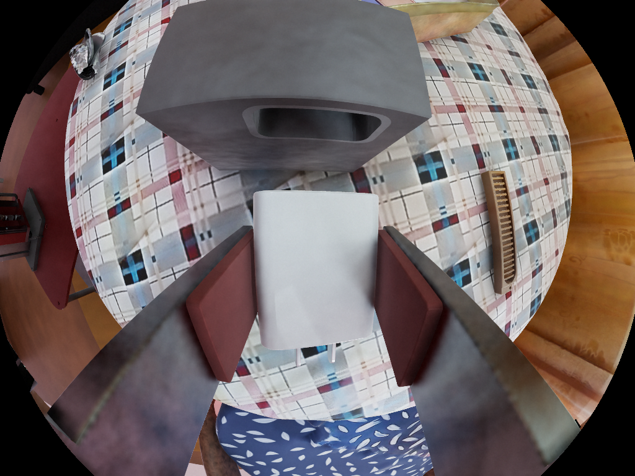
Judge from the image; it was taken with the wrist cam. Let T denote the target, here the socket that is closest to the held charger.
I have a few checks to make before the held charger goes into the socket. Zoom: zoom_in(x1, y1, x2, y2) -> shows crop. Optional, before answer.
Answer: zoom_in(130, 0, 510, 380)
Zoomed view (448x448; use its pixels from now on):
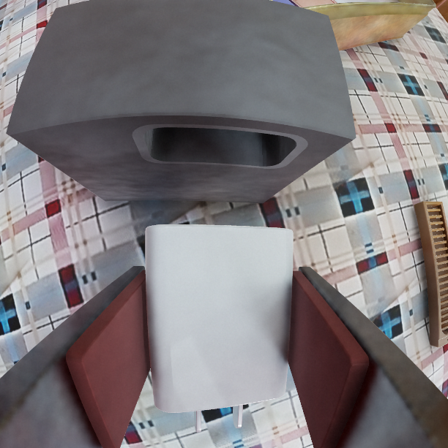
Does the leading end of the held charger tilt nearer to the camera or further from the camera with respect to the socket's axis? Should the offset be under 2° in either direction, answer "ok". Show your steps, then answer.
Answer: If it were straight, the held charger would be seen about 84° from end-on
It's seen about 84° from end-on
Its rear end leans 84 - 84 = 0°
Answer: ok
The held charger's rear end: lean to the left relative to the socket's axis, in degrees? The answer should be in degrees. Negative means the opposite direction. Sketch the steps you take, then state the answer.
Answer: Leading end at x=217, y=229
50 mm back along its center line: x=217, y=401
If it were straight, that would be at x=215, y=402
The difference has a component of 2.9 px to the right
At about 3.35 px/mm, that's 2.9 / 3.35 = 0.9 mm
Its rear end leans asin(0.9 / 50) = 1° that way, so its leading end points to the left
Answer: -1
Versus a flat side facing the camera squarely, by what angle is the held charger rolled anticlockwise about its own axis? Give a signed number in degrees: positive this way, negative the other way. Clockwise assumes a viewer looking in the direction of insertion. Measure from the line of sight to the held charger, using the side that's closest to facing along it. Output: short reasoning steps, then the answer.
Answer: Across its leading end, its midline runs from x=146, y=228 to x=281, y=231
Square to the camera, that would run from x=148, y=230 to x=286, y=230
So it's rolled about 14° clockwise
Answer: -14
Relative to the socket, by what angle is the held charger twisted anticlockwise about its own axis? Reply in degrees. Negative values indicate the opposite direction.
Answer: -7
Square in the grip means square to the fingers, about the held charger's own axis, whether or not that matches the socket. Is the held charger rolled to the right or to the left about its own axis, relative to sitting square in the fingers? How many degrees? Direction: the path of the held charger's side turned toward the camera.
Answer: right, 16°
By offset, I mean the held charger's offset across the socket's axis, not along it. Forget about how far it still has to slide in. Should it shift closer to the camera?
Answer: Yes
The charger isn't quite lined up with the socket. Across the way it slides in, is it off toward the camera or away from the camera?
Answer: away
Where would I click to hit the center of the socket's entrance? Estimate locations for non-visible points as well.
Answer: x=219, y=148
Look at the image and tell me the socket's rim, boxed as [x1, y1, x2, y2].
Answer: [140, 128, 303, 168]
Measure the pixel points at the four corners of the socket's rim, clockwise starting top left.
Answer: x=140, y=128, x=303, y=139, x=275, y=168, x=152, y=161
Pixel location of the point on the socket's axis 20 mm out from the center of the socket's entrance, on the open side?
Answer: x=217, y=220
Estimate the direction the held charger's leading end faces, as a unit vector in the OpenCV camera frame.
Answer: [0.00, -1.00, -0.09]
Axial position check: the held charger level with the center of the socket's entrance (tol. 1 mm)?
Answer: no
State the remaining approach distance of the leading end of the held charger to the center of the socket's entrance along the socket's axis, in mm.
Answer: 22.1 mm
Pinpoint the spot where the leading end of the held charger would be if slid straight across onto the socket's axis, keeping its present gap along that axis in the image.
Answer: x=217, y=228
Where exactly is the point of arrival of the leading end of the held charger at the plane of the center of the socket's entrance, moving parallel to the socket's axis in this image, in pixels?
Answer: x=219, y=152
